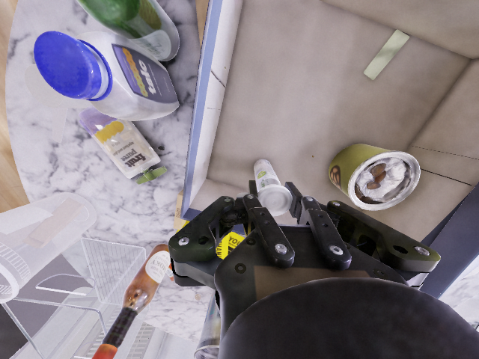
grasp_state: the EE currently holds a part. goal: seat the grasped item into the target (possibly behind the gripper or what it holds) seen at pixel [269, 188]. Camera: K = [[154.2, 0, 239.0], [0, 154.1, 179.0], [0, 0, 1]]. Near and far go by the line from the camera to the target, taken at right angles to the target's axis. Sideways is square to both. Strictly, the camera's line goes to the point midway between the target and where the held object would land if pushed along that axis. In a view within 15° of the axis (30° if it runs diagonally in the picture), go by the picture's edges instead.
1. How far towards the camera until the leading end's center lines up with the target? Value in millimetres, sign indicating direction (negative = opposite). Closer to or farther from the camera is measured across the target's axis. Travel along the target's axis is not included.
-9.5
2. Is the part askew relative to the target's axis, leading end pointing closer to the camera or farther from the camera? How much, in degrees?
closer, 4°
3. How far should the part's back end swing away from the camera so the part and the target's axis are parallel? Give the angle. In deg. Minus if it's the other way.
-4
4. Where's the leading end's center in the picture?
(271,196)
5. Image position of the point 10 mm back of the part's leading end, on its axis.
(273,201)
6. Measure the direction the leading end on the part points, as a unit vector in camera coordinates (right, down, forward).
[0.02, -0.46, 0.89]
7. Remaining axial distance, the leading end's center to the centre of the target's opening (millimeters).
Hard to tell from this far: roughly 17 to 37 mm. A closer look would settle it.
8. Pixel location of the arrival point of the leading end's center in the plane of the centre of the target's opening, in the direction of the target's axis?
(267,181)
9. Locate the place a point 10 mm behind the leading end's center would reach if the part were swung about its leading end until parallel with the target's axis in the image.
(273,201)
